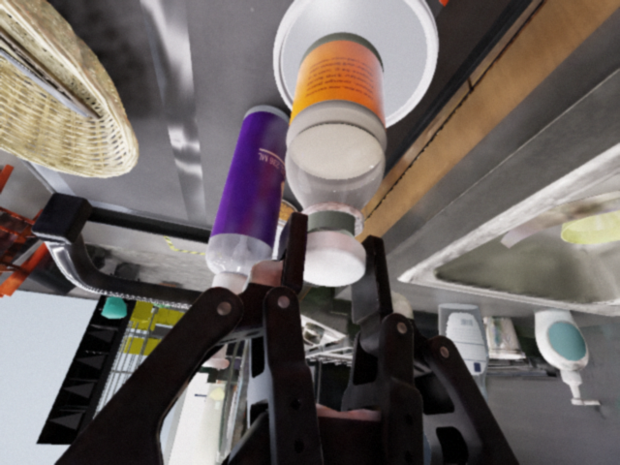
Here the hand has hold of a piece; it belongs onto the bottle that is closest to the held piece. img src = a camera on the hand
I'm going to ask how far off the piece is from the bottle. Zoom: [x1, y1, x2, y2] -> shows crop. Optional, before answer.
[250, 160, 380, 290]
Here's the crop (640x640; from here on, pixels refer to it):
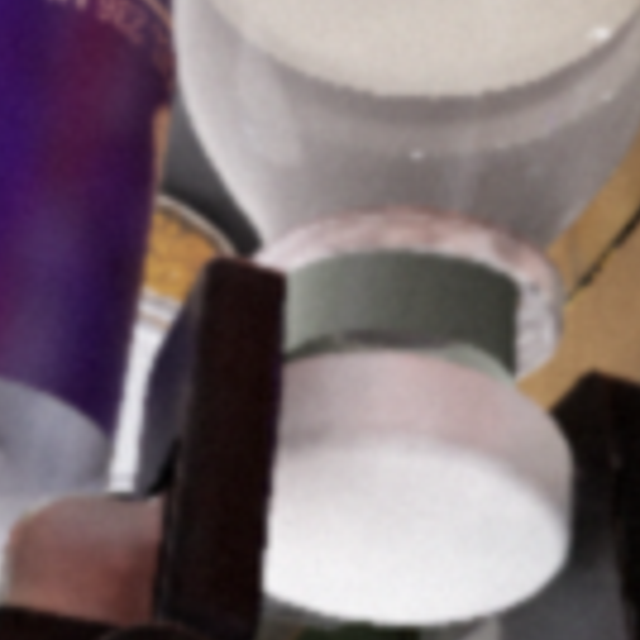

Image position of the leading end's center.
(387, 459)

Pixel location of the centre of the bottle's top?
(403, 332)

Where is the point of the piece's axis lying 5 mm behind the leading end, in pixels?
(383, 504)

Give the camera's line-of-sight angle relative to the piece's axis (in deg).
58 degrees

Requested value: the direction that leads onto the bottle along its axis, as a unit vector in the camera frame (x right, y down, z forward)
[0.09, -0.88, 0.46]

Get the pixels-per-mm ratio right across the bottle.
9.2

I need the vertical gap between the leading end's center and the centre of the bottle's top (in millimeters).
19.5 mm

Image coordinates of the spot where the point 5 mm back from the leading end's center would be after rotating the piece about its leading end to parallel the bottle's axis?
(384, 507)

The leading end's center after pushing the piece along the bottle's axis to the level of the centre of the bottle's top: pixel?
(398, 285)

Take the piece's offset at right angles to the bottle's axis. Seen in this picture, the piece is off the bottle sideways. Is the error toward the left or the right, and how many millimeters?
Toward the left, 0.9 mm

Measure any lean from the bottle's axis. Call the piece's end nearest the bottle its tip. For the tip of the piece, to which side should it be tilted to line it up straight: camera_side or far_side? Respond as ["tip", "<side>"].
["tip", "camera_side"]

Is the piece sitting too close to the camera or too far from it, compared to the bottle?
Too close

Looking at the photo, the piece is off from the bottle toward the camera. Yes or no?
Yes
